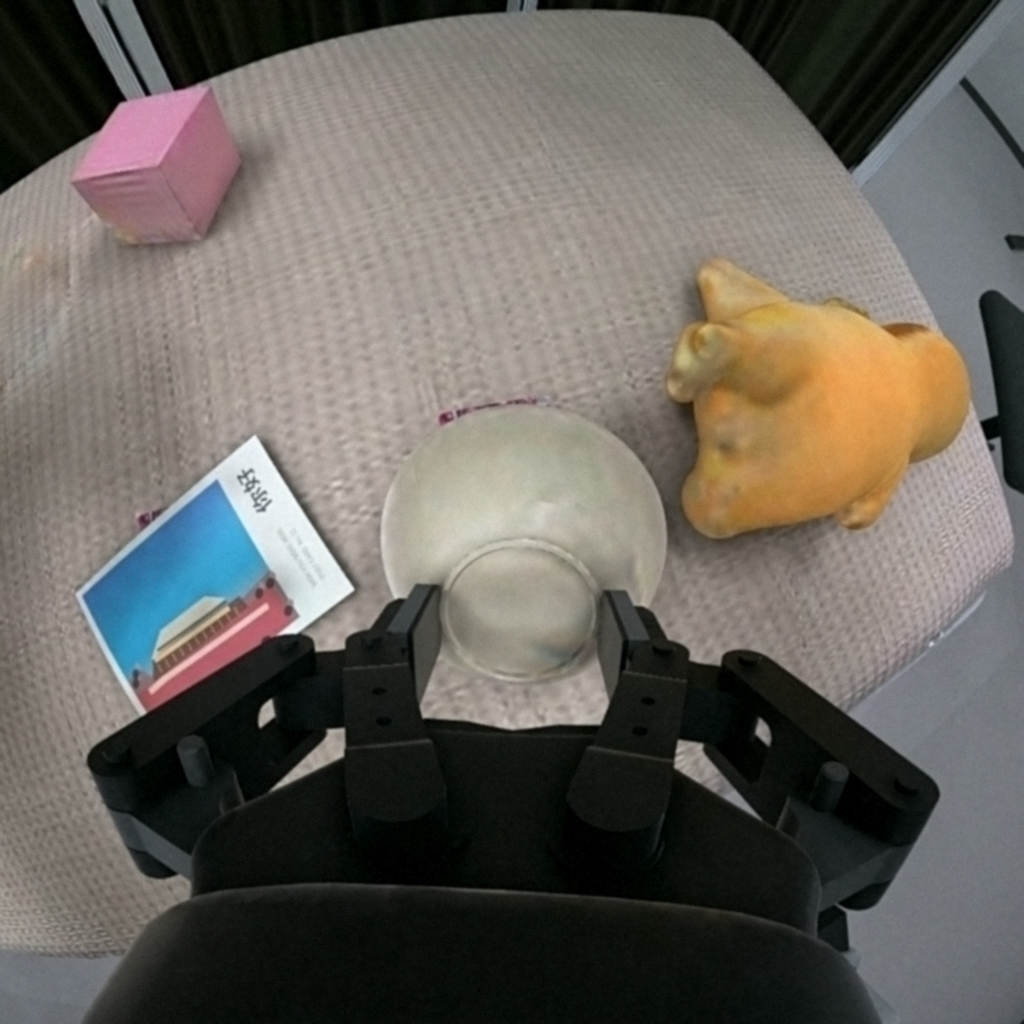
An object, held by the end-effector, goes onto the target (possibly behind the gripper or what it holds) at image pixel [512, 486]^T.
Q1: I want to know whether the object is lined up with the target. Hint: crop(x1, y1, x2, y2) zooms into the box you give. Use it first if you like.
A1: crop(270, 240, 860, 830)
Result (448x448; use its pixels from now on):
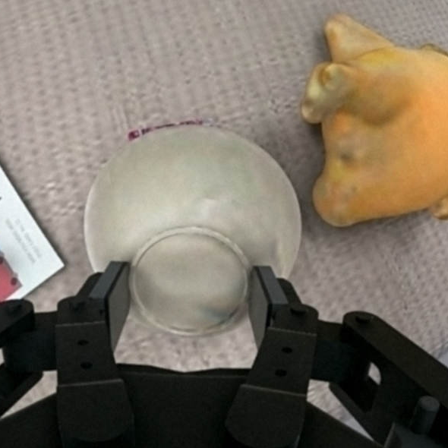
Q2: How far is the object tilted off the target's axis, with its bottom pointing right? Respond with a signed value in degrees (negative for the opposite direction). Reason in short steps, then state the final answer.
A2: Bottom at (192, 232)
50 mm back along its center line: (190, 275)
If it were straight, that would be at (209, 223)
The difference has a component of 16.9 px left
At about 2.41 px/mm, that's 16.9 / 2.41 = 7.0 mm
Its back end leans asin(7.0 / 50) = 8° that way, so its bottom points right
So: 8
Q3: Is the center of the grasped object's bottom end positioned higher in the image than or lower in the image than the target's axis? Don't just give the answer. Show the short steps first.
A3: Bottom at (192, 232), target at (184, 187)
Gap along the axis ≈ 42.5 mm
Pushed straight on, it lands at (183, 237)
Its miss has a component of 51.0 px toward the bottom of the picture
Scale that way ≈ 1.55 px/mm
Offset = 51.0 / 1.55 = 32.9 mm
So: Lower
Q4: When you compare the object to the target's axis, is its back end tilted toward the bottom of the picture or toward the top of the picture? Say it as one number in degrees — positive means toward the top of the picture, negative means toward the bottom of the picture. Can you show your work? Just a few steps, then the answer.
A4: Bottom at (192, 232)
50 mm back along its center line: (190, 275)
If it were straight, that would be at (209, 223)
The difference has a component of 51.0 px toward the bottom of the picture
At about 2.44 px/mm, that's 51.0 / 2.44 = 20.9 mm
Its back end leans asin(20.9 / 50) = 25° that way, so its bottom points toward the top of the picture
So: -25
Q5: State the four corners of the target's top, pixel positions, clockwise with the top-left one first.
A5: (126, 131), (212, 116), (242, 243), (153, 263)
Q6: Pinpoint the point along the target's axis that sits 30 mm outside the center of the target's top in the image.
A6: (190, 177)
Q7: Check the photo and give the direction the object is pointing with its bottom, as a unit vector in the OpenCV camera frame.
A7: [0.04, -0.29, 0.96]
